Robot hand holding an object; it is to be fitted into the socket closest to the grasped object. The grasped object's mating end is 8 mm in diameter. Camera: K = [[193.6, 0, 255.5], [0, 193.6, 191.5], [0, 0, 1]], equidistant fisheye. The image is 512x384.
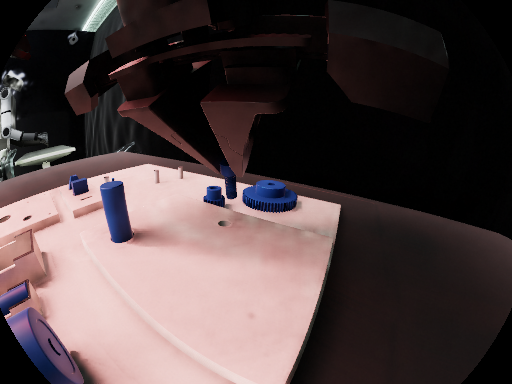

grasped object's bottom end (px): (231, 196)
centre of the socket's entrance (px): (224, 223)
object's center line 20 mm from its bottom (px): (229, 172)
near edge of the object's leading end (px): (231, 199)
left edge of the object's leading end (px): (226, 196)
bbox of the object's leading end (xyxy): [226, 193, 237, 199]
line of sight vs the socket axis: 61 degrees
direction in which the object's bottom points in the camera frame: [0.00, 0.83, 0.55]
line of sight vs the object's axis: 55 degrees
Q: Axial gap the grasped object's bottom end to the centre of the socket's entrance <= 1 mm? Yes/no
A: no
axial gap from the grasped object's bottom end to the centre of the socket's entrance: 16.5 mm
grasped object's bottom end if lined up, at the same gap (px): (224, 202)
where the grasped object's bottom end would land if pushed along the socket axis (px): (231, 216)
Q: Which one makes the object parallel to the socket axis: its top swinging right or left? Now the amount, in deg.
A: right, 6 degrees
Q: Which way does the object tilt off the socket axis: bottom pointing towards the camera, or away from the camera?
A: away
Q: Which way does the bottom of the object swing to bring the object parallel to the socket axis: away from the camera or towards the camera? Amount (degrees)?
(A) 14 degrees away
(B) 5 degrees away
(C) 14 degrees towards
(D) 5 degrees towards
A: C
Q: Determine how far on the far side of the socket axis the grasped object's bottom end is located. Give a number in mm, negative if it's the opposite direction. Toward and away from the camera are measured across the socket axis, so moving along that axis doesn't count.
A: 11.5
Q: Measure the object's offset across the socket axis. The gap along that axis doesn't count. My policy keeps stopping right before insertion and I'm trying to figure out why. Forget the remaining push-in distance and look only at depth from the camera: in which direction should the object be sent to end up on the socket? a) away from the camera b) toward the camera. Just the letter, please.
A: b
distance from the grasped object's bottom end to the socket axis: 12.6 mm
